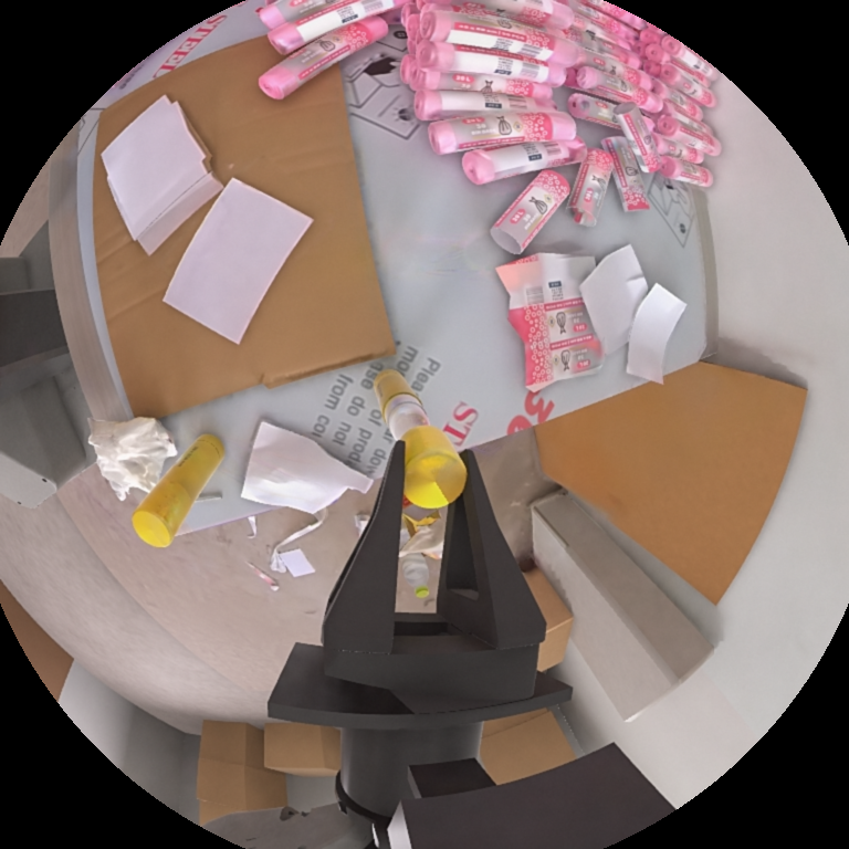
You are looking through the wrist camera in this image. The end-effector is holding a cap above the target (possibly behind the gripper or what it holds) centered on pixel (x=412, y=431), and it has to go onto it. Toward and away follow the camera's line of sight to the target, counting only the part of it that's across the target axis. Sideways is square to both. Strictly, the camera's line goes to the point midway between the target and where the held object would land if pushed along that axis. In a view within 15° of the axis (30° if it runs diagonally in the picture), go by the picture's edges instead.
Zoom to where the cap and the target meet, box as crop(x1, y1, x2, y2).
crop(360, 380, 480, 500)
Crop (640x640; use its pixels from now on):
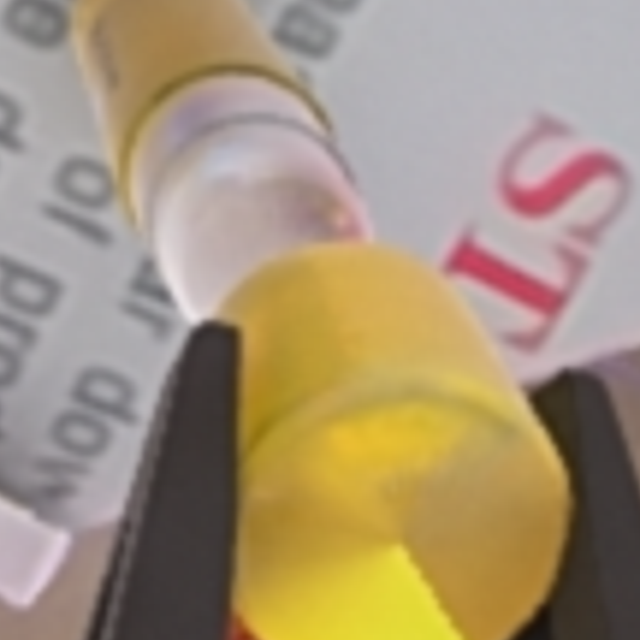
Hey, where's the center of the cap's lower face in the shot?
(340, 381)
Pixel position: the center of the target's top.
(279, 272)
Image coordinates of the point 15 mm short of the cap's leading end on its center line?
(369, 457)
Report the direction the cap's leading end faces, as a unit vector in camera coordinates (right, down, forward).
[-0.15, -0.32, 0.94]
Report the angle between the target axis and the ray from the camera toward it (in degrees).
25
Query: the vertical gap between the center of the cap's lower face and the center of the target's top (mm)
18
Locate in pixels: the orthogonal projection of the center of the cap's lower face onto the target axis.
(318, 349)
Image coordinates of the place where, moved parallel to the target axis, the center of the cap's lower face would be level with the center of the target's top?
(299, 301)
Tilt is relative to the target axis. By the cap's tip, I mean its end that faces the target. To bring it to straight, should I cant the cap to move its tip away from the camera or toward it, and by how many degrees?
Tip toward the camera, 4°
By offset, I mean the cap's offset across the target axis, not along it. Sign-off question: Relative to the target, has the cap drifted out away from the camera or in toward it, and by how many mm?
Out away from the camera, 4 mm
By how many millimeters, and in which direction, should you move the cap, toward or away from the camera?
4 mm toward the camera
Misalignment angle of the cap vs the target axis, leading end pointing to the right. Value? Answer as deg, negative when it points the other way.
3
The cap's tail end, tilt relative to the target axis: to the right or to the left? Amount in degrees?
3° left
